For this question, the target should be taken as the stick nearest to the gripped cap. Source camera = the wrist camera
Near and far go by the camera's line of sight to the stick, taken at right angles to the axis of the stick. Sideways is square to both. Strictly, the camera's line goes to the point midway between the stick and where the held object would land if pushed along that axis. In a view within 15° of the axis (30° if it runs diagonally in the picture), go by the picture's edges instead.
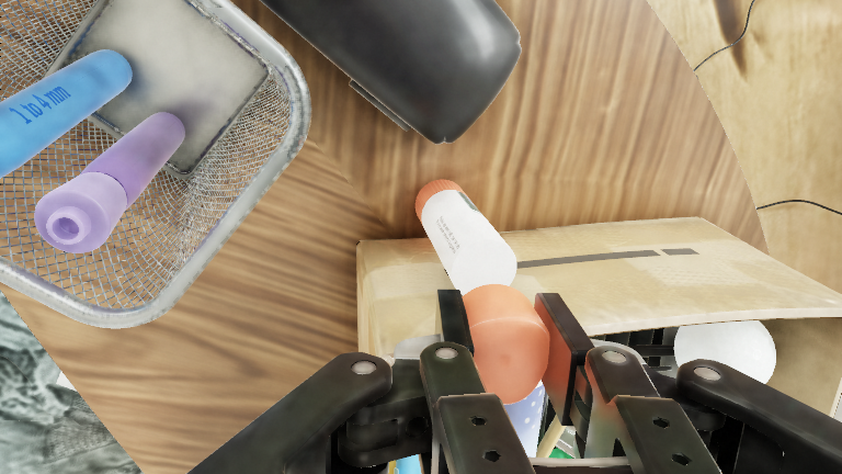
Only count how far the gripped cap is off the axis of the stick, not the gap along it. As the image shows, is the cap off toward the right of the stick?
No
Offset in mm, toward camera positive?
4.8 mm
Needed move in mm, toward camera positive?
-4.8 mm
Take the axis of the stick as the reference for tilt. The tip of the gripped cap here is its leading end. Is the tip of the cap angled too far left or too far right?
Too far right
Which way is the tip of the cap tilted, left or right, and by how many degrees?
Right, 4.0 degrees
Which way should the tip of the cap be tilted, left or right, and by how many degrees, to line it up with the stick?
Left, 4.0 degrees
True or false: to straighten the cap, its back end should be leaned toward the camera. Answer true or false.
false
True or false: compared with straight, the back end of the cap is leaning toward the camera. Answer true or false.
true
